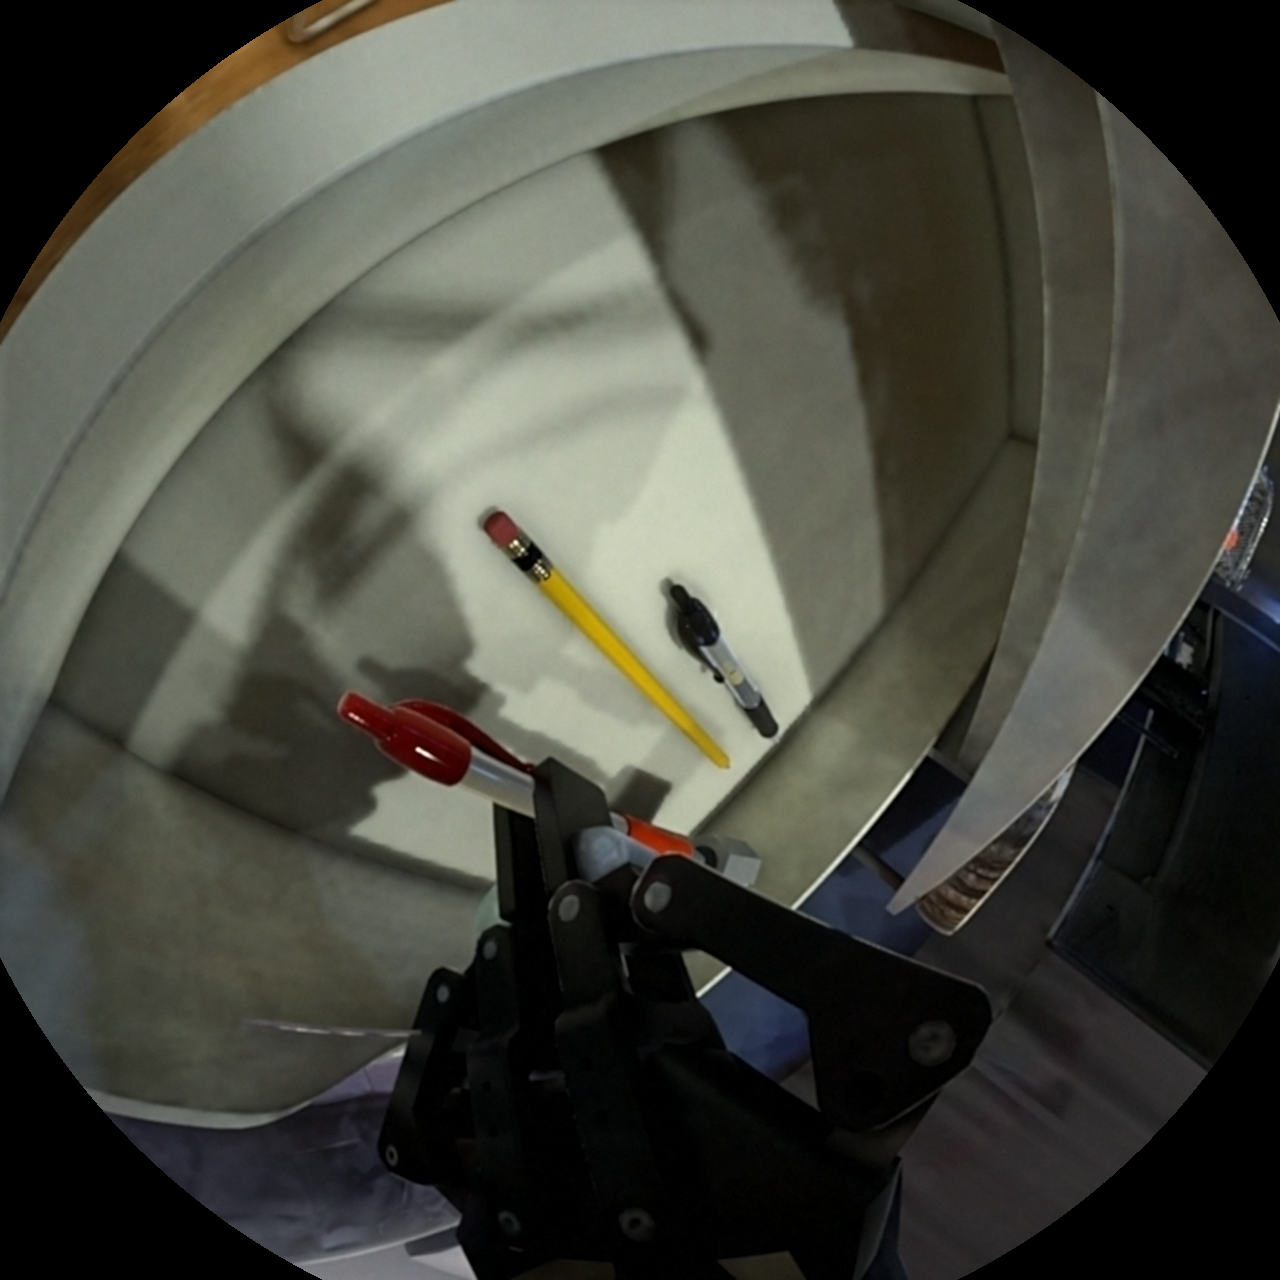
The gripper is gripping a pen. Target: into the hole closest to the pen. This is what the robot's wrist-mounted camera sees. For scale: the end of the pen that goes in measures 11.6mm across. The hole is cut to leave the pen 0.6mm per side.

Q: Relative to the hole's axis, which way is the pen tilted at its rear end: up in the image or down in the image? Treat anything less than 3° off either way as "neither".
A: up
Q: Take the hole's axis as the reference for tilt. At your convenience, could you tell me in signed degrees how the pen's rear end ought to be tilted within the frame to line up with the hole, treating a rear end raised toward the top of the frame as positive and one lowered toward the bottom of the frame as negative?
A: -5.2°
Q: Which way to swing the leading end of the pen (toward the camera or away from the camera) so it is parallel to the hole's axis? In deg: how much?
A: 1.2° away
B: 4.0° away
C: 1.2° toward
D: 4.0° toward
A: B
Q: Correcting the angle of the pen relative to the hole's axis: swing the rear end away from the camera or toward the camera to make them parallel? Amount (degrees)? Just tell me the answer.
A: toward, 4.0°
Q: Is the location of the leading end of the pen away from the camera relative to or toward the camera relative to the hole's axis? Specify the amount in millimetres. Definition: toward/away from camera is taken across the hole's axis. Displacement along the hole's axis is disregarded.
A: away, 0.2 mm
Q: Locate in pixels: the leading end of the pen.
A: (700, 861)
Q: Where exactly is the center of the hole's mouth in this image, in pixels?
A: (702, 861)
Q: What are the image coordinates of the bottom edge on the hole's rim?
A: (699, 876)
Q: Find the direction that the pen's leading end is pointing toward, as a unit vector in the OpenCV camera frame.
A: [0.55, 0.51, 0.66]
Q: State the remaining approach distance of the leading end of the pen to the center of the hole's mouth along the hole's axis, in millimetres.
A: 1.4 mm
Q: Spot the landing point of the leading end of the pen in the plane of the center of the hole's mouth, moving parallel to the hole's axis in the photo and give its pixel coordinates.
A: (701, 861)
